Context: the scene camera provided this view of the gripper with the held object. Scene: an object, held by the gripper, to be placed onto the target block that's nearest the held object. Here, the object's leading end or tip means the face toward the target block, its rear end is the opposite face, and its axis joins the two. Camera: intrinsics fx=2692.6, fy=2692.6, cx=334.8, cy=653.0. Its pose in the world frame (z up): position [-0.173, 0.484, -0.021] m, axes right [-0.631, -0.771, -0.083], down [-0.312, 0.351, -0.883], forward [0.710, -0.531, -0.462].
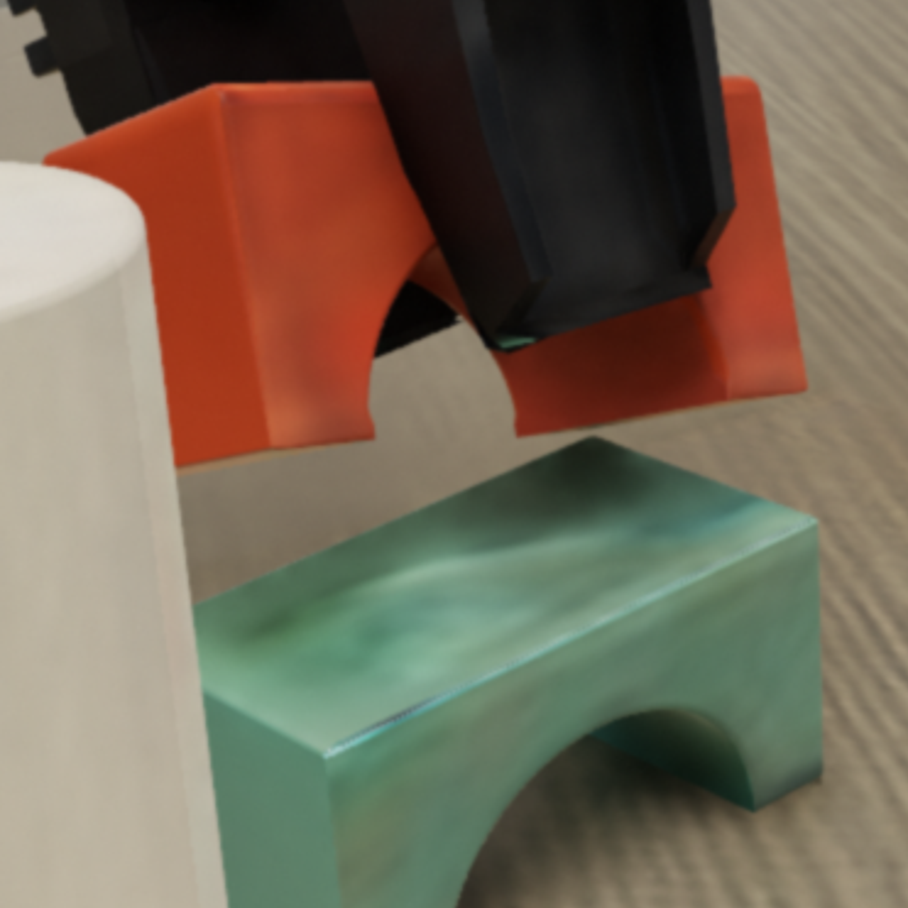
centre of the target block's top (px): (475, 574)
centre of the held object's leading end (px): (452, 438)
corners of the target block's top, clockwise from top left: (108, 636), (594, 430), (826, 514), (326, 754)
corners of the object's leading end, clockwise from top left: (80, 487), (272, 450), (812, 391), (593, 429)
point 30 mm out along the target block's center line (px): (454, 260)
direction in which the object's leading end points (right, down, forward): [0.13, 0.99, 0.04]
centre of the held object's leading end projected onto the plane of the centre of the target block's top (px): (460, 559)

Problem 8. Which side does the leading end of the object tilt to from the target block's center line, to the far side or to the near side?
near side

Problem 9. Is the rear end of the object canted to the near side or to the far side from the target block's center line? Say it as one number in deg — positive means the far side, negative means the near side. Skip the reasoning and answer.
25

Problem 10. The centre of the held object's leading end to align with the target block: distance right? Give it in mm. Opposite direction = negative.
1.2

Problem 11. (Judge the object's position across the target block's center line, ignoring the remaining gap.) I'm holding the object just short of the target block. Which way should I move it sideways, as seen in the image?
Right.

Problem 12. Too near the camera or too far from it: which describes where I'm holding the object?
Too far from it.

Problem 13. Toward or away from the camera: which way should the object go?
Toward the camera

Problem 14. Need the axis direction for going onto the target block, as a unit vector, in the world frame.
[0.00, 0.00, -1.00]

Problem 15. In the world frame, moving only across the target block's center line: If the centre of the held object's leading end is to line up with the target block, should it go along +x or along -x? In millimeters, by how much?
-x, 3.2 mm

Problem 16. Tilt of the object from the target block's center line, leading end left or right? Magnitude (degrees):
right, 4 degrees

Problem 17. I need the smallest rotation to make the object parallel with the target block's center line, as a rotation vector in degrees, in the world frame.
[-13, -22, 0]

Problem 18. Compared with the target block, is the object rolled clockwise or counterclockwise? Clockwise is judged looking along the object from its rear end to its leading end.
clockwise
